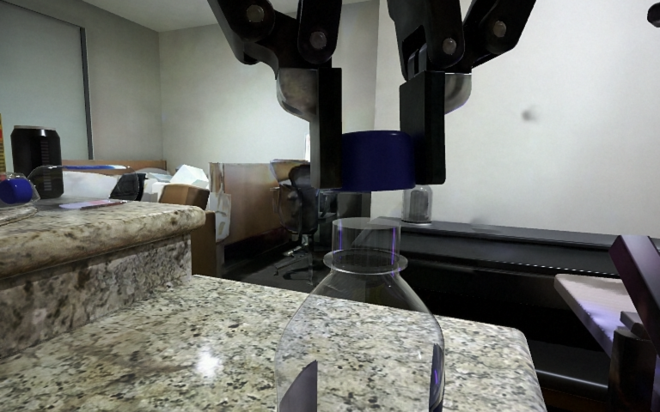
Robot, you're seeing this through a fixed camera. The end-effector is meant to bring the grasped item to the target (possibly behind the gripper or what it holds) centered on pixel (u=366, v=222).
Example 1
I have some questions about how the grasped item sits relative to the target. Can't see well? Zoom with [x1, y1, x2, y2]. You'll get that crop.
[270, 70, 450, 250]
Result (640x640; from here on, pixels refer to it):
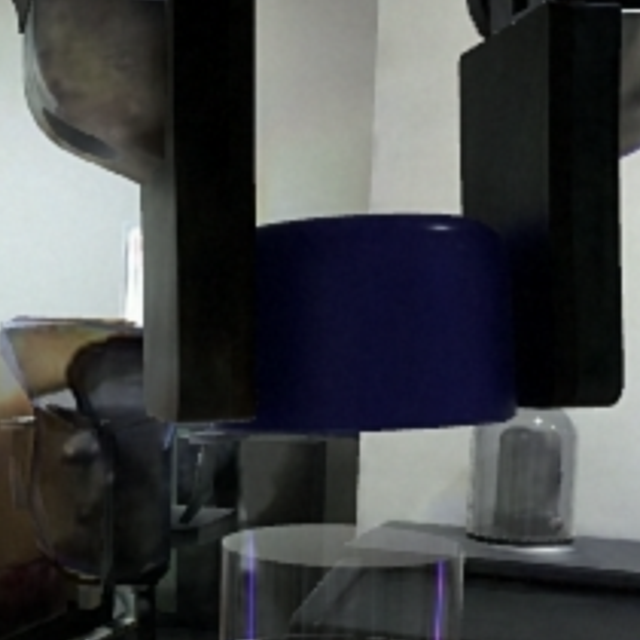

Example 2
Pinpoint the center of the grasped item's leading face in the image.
(361, 425)

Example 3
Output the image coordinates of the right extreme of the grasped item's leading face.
(515, 419)

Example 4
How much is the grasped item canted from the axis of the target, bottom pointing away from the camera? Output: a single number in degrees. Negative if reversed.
-2

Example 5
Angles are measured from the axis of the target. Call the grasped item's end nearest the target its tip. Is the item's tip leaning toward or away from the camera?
It's leaning toward the camera.

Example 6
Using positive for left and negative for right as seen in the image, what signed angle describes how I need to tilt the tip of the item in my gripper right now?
4°

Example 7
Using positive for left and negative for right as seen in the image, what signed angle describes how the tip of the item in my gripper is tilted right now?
-4°

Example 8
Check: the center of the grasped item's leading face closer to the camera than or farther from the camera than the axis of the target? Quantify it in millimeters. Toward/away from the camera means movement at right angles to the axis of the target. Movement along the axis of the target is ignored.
0.9 mm closer

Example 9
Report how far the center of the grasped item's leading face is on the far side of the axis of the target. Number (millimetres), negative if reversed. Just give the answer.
-0.9

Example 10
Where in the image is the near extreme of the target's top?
(340, 566)

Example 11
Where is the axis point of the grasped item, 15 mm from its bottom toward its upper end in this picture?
(356, 278)

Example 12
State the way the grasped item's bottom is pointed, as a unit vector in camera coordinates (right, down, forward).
[0.04, 1.00, 0.08]

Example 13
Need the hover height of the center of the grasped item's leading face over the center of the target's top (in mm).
12.6

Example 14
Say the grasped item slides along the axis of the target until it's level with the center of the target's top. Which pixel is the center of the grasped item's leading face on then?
(357, 545)

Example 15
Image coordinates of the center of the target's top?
(341, 543)

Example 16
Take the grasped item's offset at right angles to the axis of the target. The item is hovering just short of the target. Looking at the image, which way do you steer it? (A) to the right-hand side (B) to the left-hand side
B

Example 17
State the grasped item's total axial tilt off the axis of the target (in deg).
5
